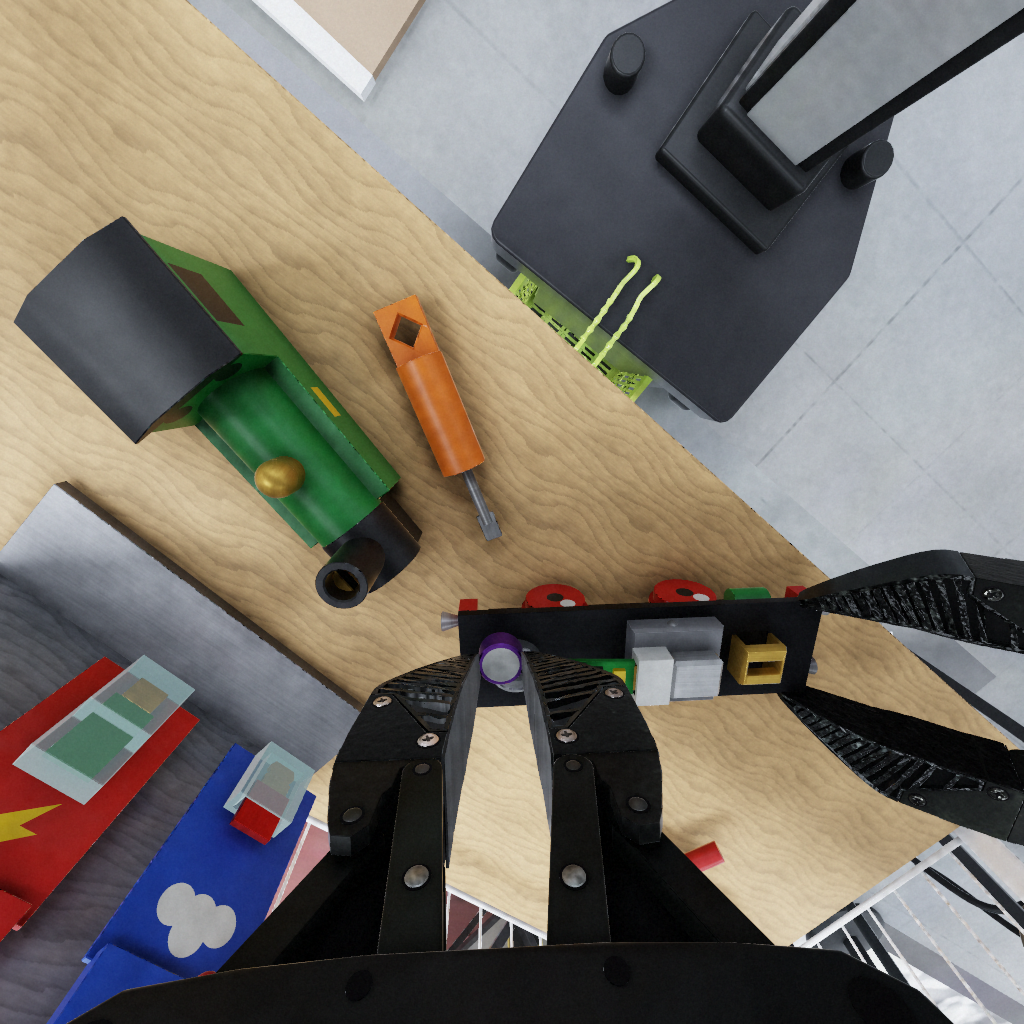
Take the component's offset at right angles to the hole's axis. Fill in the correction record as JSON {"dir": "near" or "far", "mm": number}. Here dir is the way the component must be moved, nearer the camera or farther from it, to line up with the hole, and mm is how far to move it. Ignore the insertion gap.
{"dir": "far", "mm": 11}

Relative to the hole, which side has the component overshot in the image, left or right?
Left

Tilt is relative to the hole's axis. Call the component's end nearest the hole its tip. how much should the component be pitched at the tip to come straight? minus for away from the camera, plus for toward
+5°

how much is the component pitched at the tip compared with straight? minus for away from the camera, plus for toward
-5°
